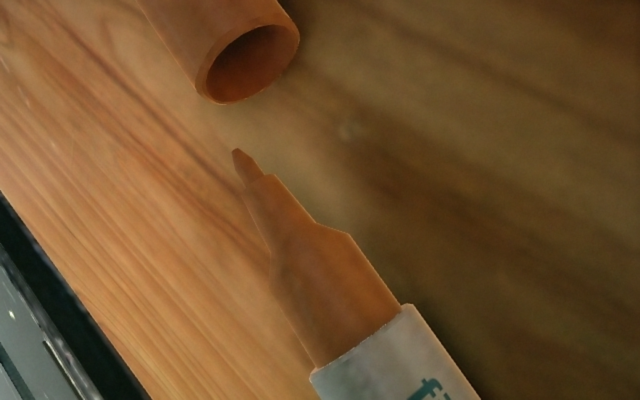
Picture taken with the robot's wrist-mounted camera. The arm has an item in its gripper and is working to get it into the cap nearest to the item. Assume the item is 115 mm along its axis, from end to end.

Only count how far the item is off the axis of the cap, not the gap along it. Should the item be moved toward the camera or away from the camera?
toward the camera

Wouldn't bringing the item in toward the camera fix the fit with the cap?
Yes

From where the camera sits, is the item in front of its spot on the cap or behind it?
behind

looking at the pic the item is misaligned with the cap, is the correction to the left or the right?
to the right

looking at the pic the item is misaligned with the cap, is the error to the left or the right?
to the left
